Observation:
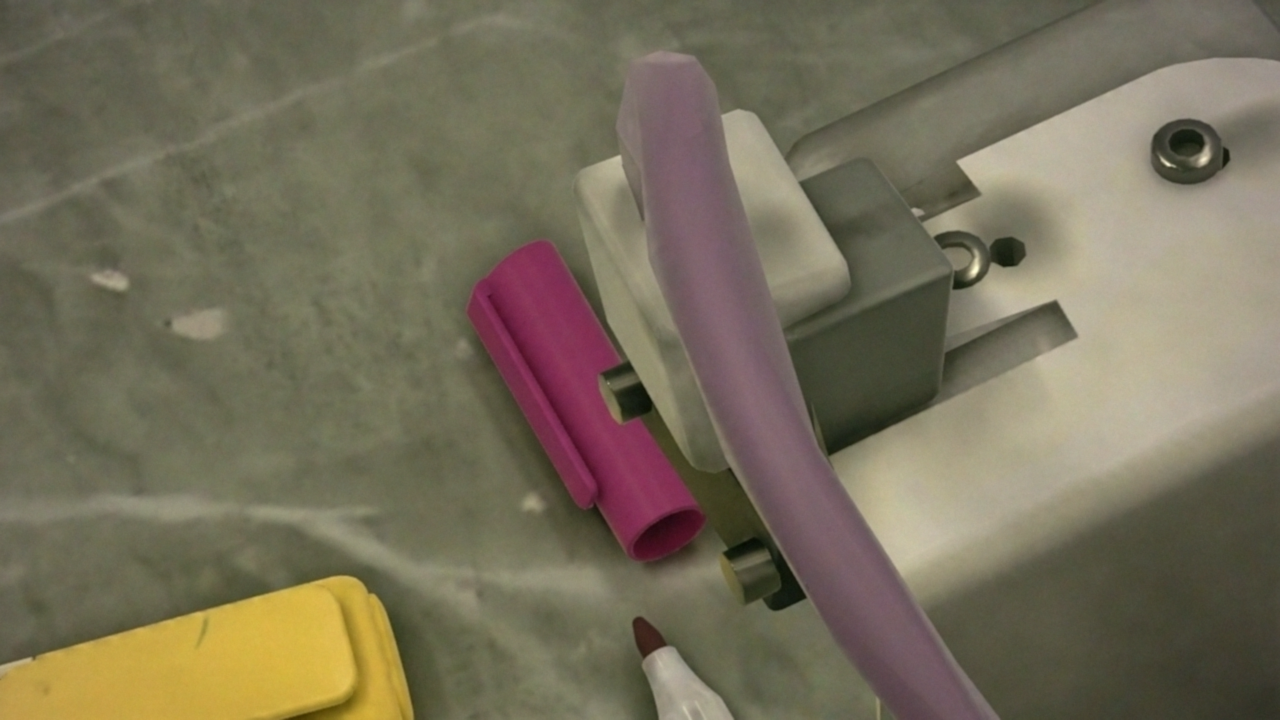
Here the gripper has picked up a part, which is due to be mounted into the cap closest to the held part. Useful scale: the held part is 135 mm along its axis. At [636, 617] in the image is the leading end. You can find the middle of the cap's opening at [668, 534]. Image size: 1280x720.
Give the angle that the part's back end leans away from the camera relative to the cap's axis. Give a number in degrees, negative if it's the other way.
1
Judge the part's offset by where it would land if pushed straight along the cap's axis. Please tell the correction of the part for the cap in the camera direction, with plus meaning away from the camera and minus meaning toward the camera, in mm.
+2.1 mm
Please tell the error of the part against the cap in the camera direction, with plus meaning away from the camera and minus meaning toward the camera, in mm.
-2.1 mm
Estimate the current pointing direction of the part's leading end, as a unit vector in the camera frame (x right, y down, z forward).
[-0.46, -0.77, 0.44]
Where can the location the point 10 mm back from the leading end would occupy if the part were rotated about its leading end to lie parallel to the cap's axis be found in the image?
[675, 687]
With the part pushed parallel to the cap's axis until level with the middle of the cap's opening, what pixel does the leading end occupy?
[604, 562]
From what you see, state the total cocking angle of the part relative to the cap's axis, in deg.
1
